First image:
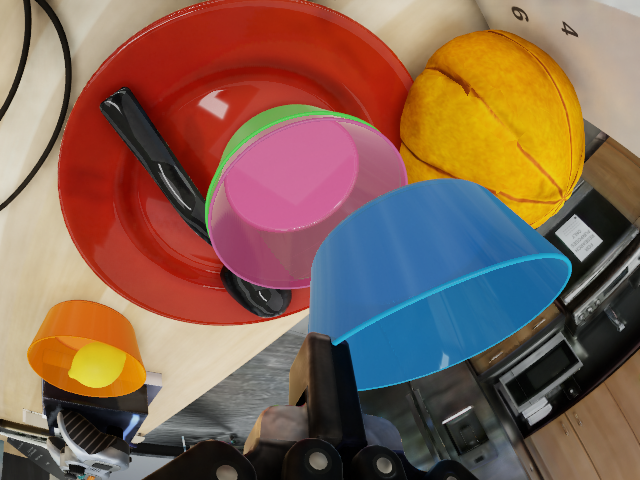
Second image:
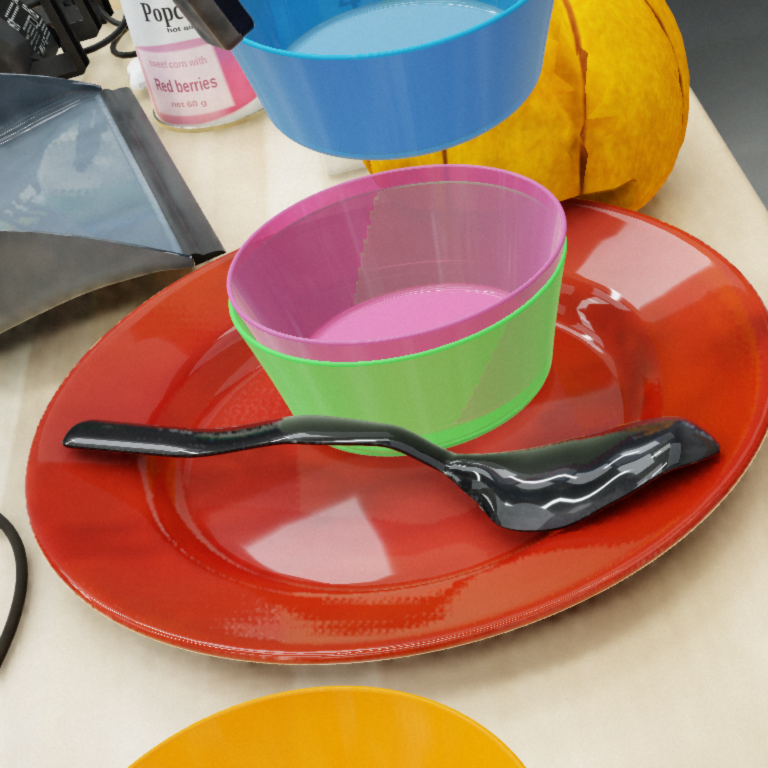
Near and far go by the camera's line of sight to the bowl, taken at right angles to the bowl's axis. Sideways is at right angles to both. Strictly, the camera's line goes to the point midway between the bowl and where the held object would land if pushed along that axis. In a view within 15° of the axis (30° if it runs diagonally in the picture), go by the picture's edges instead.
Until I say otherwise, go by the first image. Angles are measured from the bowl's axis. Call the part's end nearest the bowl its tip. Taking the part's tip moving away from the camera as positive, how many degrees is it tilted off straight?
-4°
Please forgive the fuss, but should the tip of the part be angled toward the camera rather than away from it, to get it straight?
No
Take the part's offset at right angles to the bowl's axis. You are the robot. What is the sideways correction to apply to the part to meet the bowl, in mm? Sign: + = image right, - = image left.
-32.0 mm
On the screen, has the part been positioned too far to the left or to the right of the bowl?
It has been positioned too far to the right.
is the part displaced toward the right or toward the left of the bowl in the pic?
toward the right
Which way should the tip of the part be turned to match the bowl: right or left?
Left
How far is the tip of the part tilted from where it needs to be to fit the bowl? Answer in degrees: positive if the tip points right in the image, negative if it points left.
+9°
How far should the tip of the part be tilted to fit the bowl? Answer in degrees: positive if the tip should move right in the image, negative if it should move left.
-9°
